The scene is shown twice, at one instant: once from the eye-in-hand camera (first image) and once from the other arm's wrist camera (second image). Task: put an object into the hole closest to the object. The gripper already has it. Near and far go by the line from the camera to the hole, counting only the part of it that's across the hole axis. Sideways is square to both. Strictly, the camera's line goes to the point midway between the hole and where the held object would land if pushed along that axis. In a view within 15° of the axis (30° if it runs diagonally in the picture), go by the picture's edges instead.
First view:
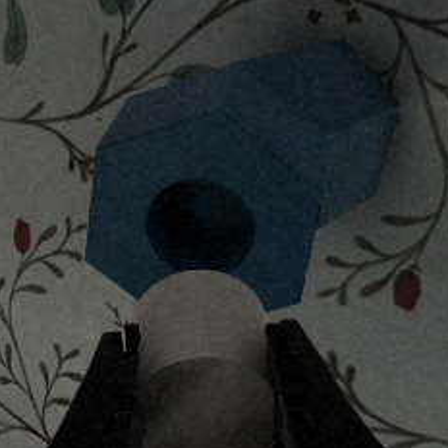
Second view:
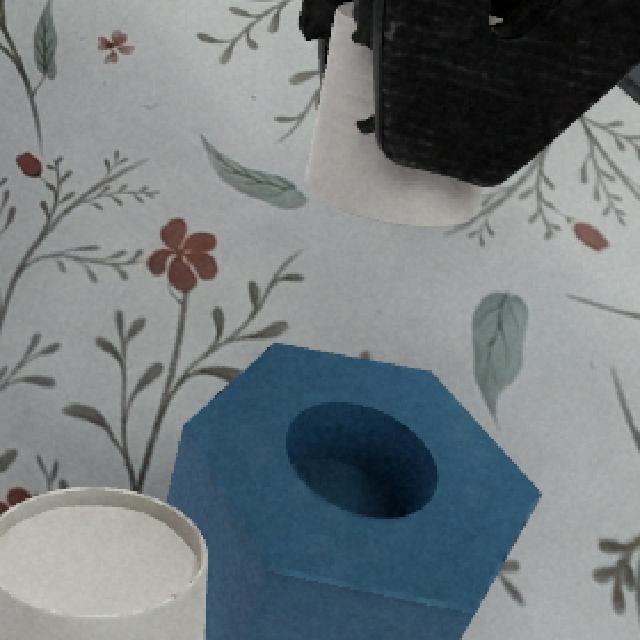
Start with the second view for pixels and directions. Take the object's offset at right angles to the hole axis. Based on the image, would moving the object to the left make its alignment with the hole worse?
Yes
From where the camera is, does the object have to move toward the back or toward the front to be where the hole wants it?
front
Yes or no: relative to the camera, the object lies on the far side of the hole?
Yes
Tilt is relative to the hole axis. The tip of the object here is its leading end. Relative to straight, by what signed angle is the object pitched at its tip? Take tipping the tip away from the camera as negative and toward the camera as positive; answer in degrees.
+9.1°
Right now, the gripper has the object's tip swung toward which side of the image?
Right
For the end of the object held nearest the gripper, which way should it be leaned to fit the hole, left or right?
right
